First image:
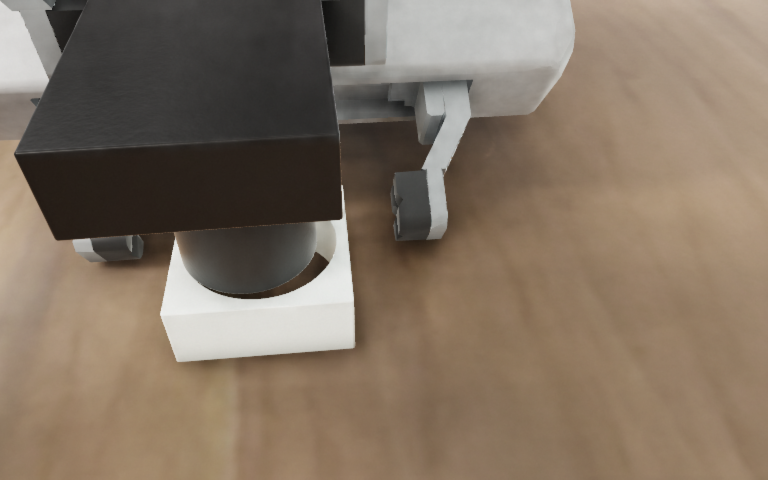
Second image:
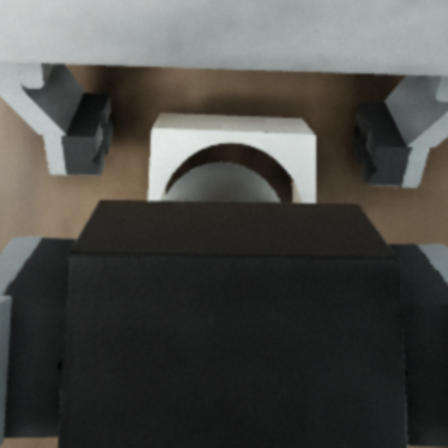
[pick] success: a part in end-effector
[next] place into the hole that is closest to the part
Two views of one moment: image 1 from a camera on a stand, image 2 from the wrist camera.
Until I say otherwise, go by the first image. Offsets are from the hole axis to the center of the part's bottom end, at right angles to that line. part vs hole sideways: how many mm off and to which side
3.0 mm, left
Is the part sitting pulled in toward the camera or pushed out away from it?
Pulled in toward the camera, 1.6 mm.
